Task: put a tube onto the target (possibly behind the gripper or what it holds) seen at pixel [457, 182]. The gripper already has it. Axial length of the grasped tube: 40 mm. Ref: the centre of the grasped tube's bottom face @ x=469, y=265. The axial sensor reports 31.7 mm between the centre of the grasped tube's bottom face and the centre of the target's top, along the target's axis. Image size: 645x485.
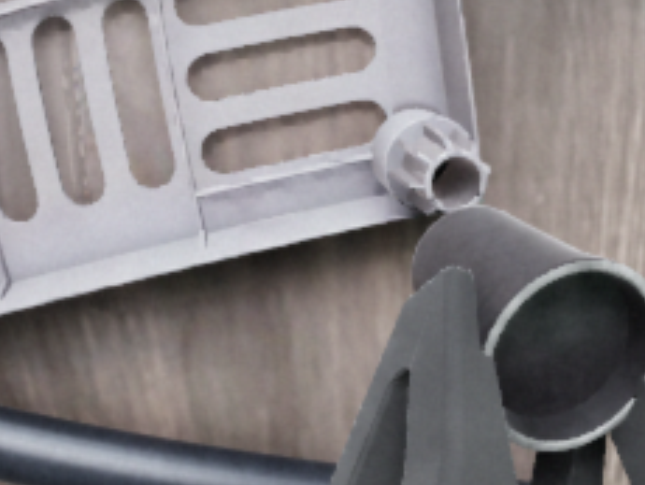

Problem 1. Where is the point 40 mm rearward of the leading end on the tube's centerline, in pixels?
x=578, y=361

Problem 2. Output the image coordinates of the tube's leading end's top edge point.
x=469, y=203

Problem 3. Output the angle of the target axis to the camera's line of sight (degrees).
20°

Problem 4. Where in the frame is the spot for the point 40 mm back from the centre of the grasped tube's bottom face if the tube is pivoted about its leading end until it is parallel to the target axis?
x=565, y=356

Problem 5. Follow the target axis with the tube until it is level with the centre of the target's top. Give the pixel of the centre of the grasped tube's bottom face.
x=425, y=222

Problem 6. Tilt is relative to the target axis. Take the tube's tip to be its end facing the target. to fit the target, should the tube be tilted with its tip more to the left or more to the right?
right

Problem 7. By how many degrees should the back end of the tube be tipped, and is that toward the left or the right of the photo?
3°, toward the left.

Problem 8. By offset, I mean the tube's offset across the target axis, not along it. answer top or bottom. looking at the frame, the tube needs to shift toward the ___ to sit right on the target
top

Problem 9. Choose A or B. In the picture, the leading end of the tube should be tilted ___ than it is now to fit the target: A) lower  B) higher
A
